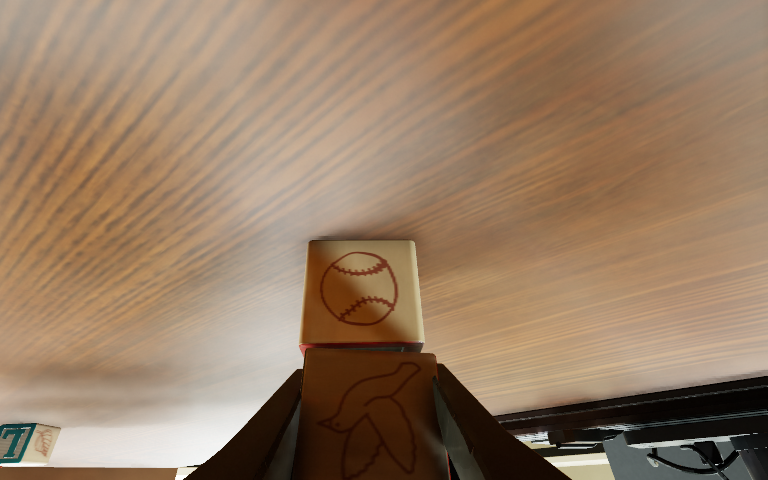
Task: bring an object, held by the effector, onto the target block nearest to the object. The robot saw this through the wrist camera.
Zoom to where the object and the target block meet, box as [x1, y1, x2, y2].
[240, 240, 480, 480]
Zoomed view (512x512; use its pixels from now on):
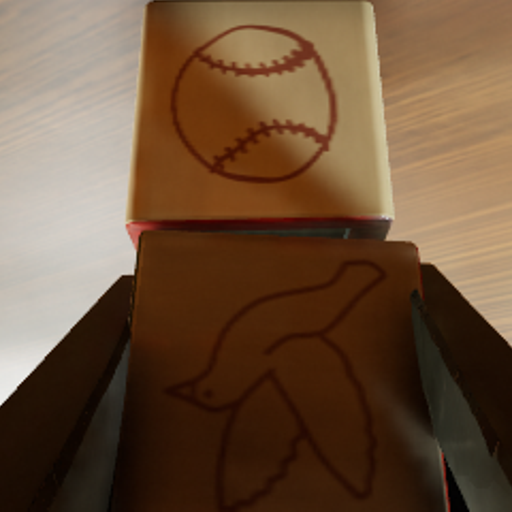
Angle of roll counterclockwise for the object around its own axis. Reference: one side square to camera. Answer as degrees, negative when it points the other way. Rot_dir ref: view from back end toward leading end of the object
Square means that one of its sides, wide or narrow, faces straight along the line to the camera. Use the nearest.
-6.9
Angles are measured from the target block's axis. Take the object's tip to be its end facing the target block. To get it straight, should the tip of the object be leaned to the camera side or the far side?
Lean it 6.8° to the camera side.
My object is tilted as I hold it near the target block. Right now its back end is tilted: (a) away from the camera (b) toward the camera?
b
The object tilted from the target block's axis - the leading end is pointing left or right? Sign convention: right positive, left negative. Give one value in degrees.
1.0
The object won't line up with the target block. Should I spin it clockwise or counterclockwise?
Spin it 6.7° counterclockwise.
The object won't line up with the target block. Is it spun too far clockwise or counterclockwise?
It's spun 6.7° too far clockwise.
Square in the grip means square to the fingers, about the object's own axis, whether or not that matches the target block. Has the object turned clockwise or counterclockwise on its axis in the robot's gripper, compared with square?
clockwise
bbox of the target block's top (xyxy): [120, 218, 398, 292]
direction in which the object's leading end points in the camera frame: [-0.03, -0.76, 0.65]
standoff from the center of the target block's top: 2.6 mm
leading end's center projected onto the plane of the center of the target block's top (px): (265, 259)
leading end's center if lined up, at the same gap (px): (260, 281)
